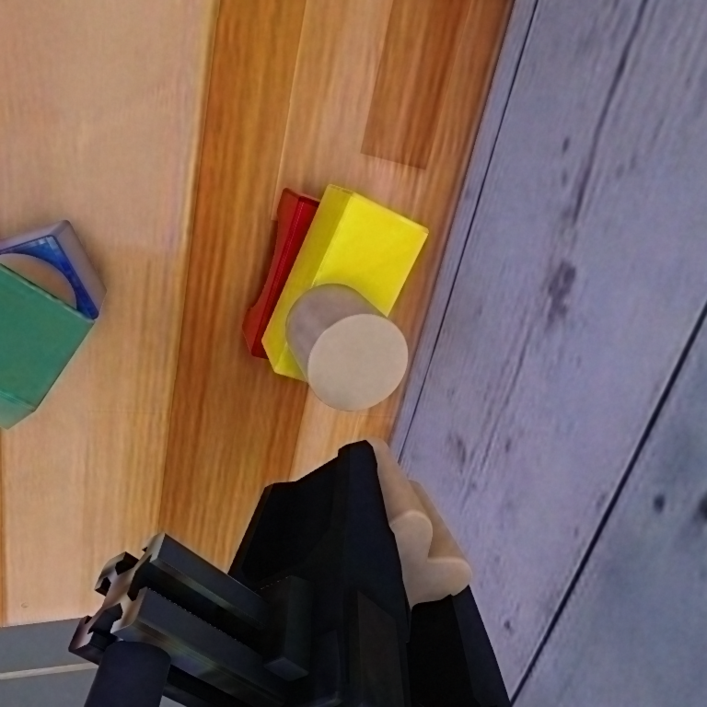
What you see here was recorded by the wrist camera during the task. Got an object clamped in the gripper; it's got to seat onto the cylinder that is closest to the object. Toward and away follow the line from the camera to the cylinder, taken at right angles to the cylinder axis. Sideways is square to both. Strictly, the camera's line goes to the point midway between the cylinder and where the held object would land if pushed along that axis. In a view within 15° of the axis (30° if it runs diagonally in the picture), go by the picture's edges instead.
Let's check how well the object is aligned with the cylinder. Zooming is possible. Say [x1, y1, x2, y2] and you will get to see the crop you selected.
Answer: [30, 180, 440, 590]
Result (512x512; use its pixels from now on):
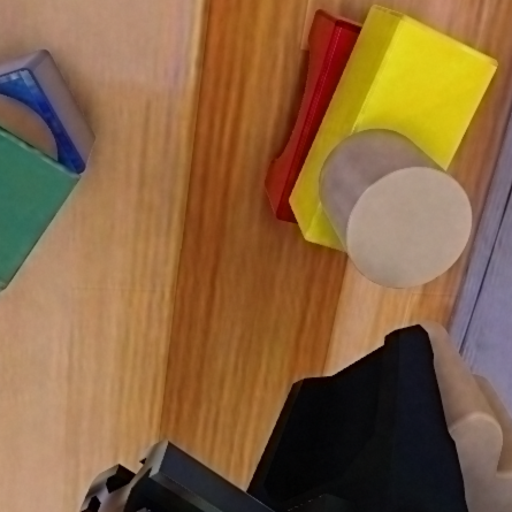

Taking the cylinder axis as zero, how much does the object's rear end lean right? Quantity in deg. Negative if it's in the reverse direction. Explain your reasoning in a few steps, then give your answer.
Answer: Leading end at (411, 398)
10 mm back along its center line: (427, 436)
If it were straight, that would be at (430, 436)
The difference has a component of 3.0 px left
At about 5.94 px/mm, that's 3.0 / 5.94 = 0.5 mm
Its rear end leans asin(0.5 / 10) = 3° that way, so its leading end points right
Answer: -3

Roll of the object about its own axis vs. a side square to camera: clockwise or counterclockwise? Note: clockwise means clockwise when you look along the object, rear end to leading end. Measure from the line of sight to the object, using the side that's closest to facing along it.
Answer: counterclockwise

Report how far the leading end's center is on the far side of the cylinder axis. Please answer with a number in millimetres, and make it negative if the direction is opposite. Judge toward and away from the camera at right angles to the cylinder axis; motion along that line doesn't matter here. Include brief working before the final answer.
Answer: Leading end at (411, 398), cylinder at (411, 230)
Gap along the axis ≈ 26.8 mm
Pushed straight on, it lands at (371, 320)
Its miss has a component of 54.2 px to the far side
Scale that way ≈ 3.84 px/mm
Offset = 54.2 / 3.84 = 14.1 mm
Answer: 14.1

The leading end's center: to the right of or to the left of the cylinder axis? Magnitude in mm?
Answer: 17.5 mm left

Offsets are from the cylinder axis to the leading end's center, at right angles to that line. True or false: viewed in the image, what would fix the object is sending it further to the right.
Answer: True

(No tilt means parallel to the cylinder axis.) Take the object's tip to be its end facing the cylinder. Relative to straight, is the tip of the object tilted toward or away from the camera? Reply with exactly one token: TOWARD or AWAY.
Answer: AWAY

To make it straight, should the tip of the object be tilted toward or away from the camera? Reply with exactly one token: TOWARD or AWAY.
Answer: TOWARD

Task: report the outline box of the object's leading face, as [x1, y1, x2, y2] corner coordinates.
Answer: [311, 311, 502, 475]

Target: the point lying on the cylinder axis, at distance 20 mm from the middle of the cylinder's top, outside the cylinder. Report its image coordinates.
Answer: (447, 275)

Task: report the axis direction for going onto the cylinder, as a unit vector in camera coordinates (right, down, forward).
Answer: [-0.32, -0.39, 0.86]

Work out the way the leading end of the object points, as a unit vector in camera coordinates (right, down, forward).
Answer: [-0.26, -0.39, 0.88]

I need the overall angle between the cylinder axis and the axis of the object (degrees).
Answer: 4
